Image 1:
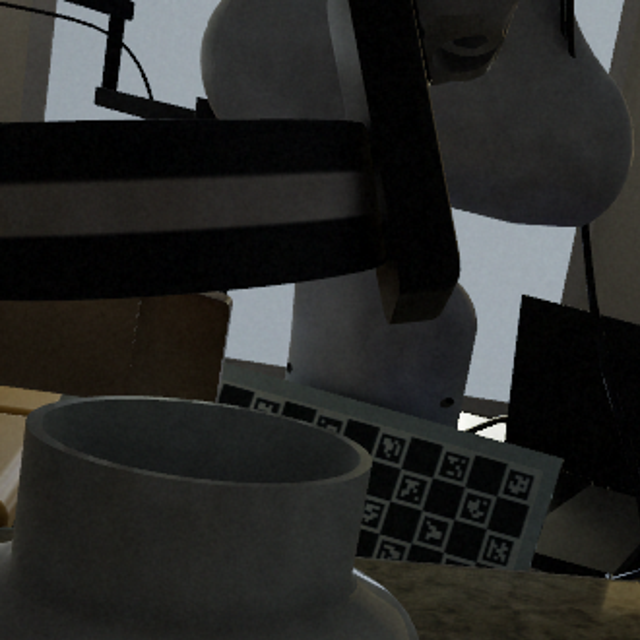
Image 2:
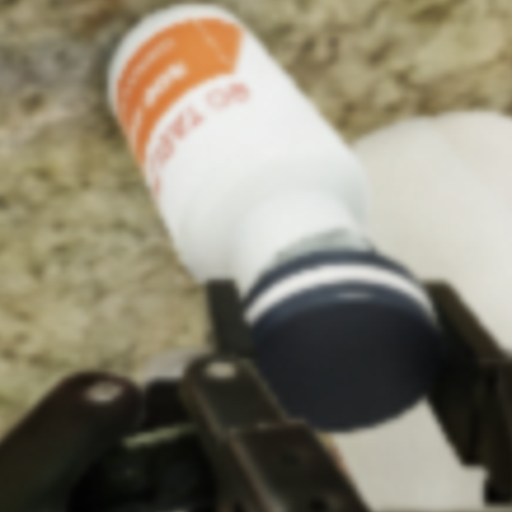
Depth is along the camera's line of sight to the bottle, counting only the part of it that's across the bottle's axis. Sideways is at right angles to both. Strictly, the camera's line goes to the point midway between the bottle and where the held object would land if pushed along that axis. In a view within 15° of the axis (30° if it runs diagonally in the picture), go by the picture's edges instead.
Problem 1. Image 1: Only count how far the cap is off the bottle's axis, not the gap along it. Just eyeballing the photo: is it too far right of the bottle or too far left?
It's too far left.
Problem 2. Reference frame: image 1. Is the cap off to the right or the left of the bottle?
It's off to the left.
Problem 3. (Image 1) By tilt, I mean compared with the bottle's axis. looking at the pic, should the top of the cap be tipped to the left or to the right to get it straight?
right
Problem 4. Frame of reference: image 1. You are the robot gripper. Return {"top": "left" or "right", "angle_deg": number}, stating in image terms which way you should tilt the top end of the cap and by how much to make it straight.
{"top": "right", "angle_deg": 17}
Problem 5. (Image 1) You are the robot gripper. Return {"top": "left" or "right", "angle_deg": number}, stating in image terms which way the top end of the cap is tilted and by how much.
{"top": "left", "angle_deg": 17}
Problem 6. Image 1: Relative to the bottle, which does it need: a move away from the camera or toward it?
toward
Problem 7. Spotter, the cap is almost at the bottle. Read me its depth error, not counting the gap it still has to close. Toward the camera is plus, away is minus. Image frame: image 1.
-5.0 mm
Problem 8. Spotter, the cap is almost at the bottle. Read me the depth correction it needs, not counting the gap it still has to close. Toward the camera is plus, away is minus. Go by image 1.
+5.0 mm
